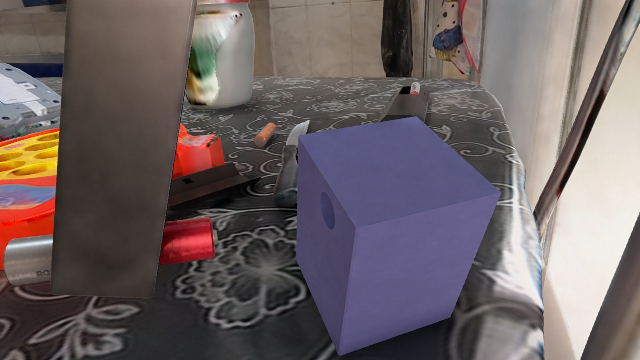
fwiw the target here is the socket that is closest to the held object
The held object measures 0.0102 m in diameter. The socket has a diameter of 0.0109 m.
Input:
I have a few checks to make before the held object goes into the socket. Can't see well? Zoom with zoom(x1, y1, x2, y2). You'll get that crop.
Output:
zoom(120, 0, 440, 320)
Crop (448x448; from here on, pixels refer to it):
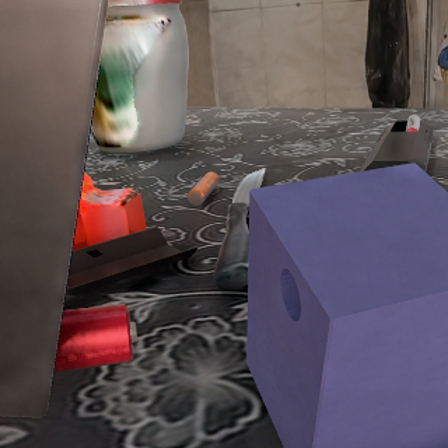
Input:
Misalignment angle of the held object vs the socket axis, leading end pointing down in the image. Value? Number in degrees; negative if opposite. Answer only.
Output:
6
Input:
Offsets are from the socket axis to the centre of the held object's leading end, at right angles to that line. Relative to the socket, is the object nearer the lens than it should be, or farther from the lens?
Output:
Nearer
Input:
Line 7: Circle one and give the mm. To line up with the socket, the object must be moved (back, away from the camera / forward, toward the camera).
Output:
Back, away from the camera, 4.8 mm
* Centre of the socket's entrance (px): [290, 295]
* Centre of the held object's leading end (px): [136, 331]
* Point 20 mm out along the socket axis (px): [193, 316]
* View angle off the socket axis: 72°
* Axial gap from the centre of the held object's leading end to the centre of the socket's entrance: 31.3 mm
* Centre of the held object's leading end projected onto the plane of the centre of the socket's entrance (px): [298, 294]
